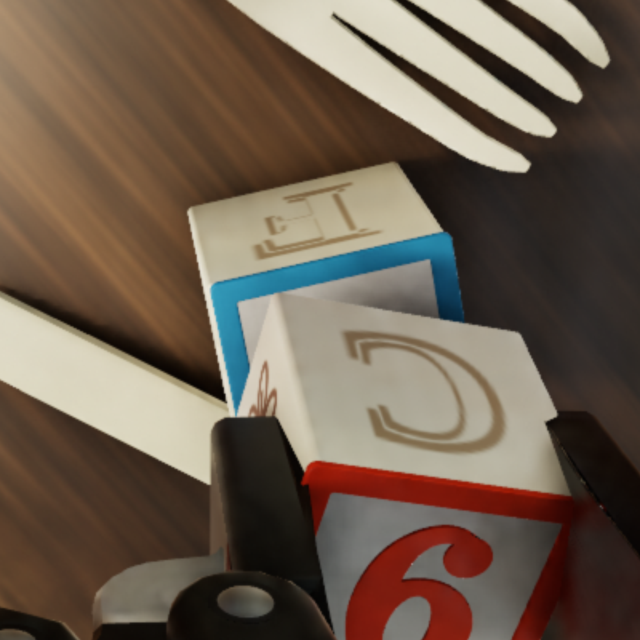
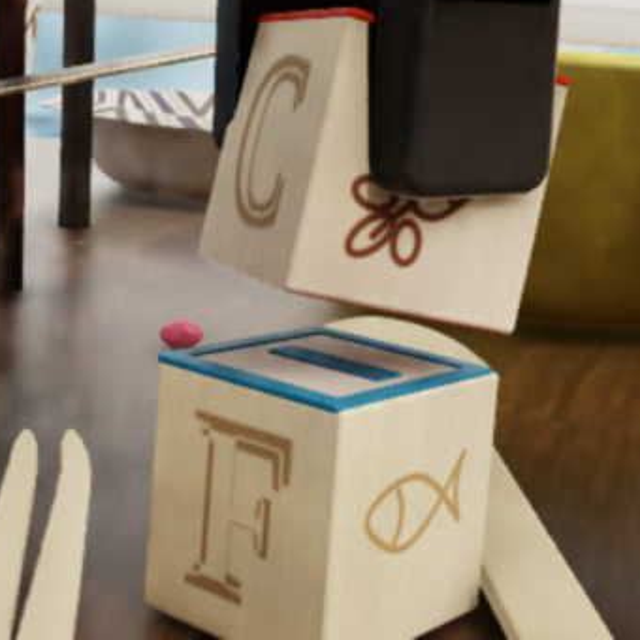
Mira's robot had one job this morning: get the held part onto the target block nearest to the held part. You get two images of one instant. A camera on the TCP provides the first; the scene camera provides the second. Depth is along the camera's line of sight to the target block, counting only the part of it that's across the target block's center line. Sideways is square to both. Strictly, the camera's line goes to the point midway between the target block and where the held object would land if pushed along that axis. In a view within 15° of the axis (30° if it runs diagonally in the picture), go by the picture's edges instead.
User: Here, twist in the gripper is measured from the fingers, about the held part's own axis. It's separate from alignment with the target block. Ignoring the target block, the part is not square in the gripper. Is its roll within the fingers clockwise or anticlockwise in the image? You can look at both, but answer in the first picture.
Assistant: Clockwise
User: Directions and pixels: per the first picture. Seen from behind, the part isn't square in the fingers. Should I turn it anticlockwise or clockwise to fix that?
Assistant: anticlockwise
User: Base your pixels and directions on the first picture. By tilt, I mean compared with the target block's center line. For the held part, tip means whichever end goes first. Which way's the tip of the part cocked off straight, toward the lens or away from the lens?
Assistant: Toward
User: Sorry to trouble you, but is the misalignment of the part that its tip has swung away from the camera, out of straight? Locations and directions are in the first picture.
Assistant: No
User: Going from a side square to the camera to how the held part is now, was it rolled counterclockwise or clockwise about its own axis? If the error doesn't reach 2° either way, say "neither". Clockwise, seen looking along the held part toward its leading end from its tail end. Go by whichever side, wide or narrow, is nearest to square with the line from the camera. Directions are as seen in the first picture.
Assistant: Clockwise
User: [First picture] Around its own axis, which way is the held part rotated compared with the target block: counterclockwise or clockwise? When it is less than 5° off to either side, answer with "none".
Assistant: Clockwise
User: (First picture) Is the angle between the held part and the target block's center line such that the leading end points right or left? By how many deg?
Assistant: Right, 5°
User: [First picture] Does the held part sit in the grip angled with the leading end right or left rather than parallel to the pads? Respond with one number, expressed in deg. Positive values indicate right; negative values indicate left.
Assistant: 0
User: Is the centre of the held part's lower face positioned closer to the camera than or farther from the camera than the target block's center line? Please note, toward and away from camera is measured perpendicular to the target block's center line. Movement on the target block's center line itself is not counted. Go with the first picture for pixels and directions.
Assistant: Farther
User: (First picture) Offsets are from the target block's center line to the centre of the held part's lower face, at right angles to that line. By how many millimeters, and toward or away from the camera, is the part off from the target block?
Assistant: 2.6 mm away from the camera.
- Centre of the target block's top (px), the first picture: x=347, y=369
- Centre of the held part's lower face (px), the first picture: x=361, y=416
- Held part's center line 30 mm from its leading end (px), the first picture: x=406, y=598
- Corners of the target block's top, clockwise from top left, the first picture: x=201, y=286, x=451, y=231, x=488, y=449, x=250, y=500
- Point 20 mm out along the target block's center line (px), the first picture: x=376, y=442
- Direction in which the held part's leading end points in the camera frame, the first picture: [-0.02, -0.50, 0.87]
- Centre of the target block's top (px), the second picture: x=330, y=360
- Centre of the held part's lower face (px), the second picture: x=350, y=294
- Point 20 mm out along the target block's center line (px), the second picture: x=342, y=192
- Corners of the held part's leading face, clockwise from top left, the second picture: x=194, y=253, x=401, y=295, x=515, y=336, x=284, y=292
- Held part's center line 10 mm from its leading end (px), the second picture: x=370, y=212
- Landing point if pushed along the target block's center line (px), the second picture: x=346, y=356
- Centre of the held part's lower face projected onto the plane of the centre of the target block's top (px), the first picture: x=351, y=389
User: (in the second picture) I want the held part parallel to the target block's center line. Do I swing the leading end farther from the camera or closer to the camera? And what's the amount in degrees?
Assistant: Farther, 7°
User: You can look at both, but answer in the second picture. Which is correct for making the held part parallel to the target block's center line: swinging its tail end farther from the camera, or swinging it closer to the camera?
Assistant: Closer
